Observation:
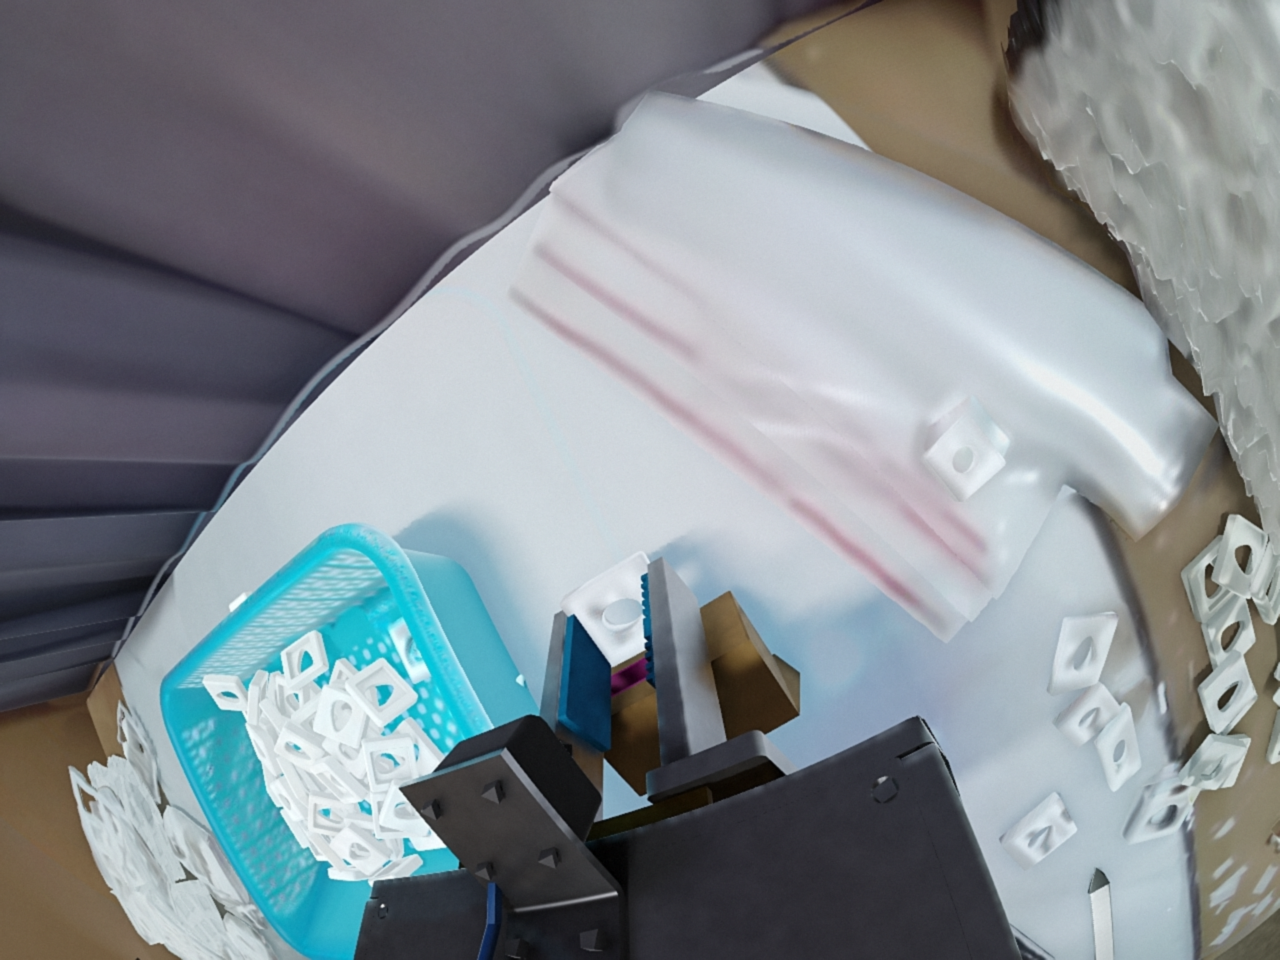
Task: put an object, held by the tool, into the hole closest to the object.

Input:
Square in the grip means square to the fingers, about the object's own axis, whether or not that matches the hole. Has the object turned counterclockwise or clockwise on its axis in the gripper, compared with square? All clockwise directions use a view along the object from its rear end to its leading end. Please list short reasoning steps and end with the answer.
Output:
Across its leading end, its midline runs from (611, 664) to (684, 625)
Square in the fingers, that would run from (611, 662) to (684, 627)
So it's rolled about 5° counterclockwise
Answer: counterclockwise
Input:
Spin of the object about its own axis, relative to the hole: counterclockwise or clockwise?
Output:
clockwise
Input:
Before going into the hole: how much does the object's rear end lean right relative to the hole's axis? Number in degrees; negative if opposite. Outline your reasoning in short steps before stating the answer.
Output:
Leading end at (647, 645)
20 mm back along its center line: (615, 599)
If it were straight, that would be at (614, 601)
The difference has a component of 1.4 px right
At about 2.99 px/mm, that's 1.4 / 2.99 = 0.5 mm
Its rear end leans asin(0.5 / 20) = 1° that way, so its leading end points left
Answer: 1
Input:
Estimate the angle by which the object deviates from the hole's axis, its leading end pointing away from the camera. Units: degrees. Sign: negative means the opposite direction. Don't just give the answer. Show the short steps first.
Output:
Leading end at (647, 645)
20 mm back along its center line: (615, 599)
If it were straight, that would be at (614, 601)
The difference has a component of 1.3 px away from the camera
At about 0.95 px/mm, that's 1.3 / 0.95 = 1.4 mm
Its rear end leans asin(1.4 / 20) = 4° that way, so its leading end points towards the camera
Answer: -4
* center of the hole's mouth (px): (647, 666)
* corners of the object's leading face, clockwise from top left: (612, 660), (684, 621), (684, 629), (609, 669)
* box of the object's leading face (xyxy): [609, 621, 684, 669]
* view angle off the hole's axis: 64°
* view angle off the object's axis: 70°
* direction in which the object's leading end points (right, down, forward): [0.54, 0.84, 0.10]
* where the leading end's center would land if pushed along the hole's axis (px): (657, 658)
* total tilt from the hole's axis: 4°
